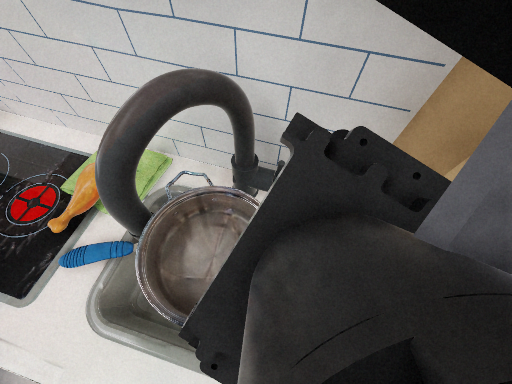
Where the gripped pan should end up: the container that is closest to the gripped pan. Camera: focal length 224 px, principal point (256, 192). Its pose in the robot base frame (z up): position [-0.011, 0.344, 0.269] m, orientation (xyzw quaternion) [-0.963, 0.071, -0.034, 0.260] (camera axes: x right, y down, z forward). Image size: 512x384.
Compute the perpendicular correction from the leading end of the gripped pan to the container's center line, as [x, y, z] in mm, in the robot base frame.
[-7.2, 7.5, 0.0]

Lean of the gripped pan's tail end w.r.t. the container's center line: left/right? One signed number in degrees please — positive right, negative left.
+4

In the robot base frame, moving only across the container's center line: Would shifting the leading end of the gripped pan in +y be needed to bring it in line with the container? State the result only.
yes

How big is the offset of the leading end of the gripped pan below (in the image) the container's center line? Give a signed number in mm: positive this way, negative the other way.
+6.3

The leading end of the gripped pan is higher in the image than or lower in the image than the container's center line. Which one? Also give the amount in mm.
6.3 mm lower

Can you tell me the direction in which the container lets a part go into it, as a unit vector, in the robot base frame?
[0.00, 0.00, -1.00]

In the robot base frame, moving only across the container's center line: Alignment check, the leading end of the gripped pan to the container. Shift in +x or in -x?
-x
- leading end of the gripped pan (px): (214, 257)
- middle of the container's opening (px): (216, 268)
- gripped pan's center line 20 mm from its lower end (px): (213, 250)
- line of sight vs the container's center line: 14°
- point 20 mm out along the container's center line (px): (214, 264)
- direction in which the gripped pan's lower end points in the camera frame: [-0.11, 0.52, 0.85]
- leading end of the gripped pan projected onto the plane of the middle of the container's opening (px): (223, 274)
